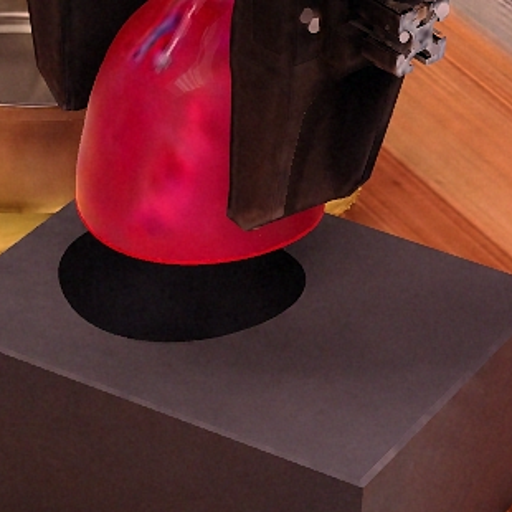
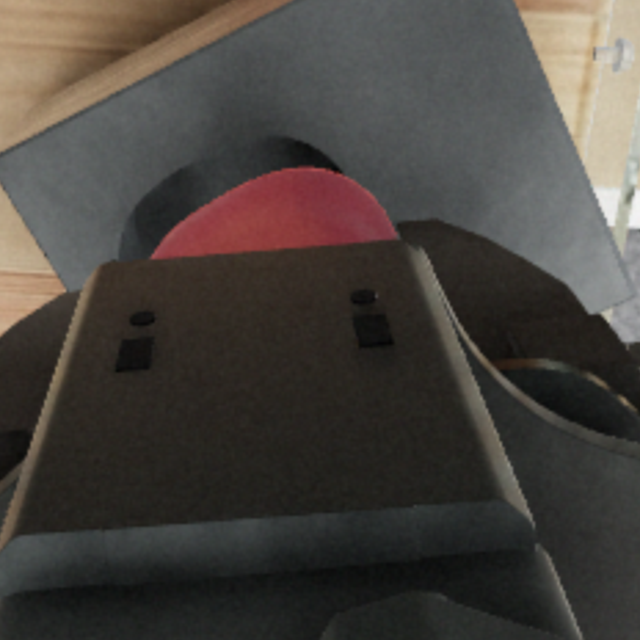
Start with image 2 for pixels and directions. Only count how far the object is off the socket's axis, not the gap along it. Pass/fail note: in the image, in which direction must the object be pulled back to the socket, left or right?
Left

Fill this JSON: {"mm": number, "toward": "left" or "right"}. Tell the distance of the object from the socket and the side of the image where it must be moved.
{"mm": 5, "toward": "left"}

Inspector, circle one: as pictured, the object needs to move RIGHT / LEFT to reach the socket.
Left
